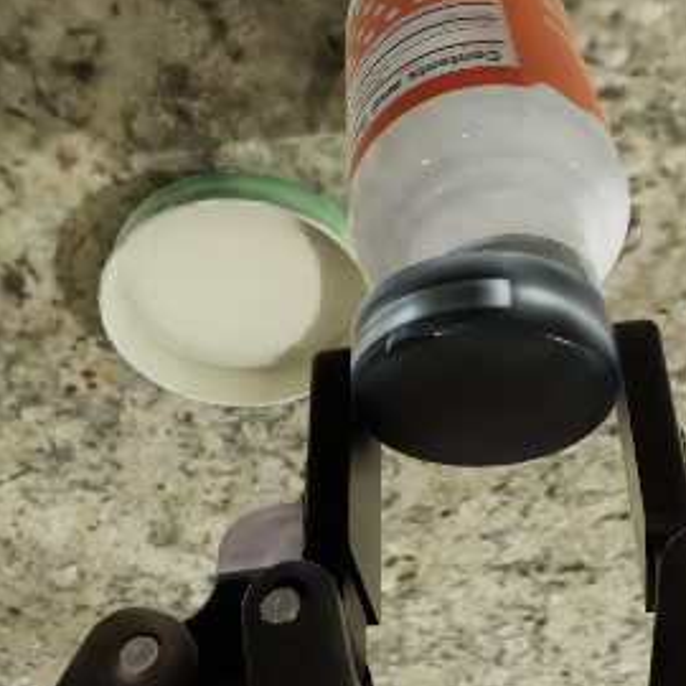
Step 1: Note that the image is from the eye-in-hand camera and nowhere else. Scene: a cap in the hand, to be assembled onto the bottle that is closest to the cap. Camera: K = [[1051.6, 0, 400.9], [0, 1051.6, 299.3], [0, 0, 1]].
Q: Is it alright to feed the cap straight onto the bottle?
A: No. Tilt the cap's rear end 4° right and 12° to the near side, pivoting on its leading end. Move the cap 4.5 mm right and 2.2 mm to the far side. Then guide it straight on.
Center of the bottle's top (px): [505, 311]
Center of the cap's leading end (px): [479, 330]
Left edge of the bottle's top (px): [408, 327]
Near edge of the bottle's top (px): [493, 234]
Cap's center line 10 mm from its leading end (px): [483, 384]
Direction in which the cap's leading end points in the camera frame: [0.00, -0.80, 0.60]
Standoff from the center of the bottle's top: 5.8 mm
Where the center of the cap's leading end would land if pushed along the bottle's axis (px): [476, 306]
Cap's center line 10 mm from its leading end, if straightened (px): [486, 375]
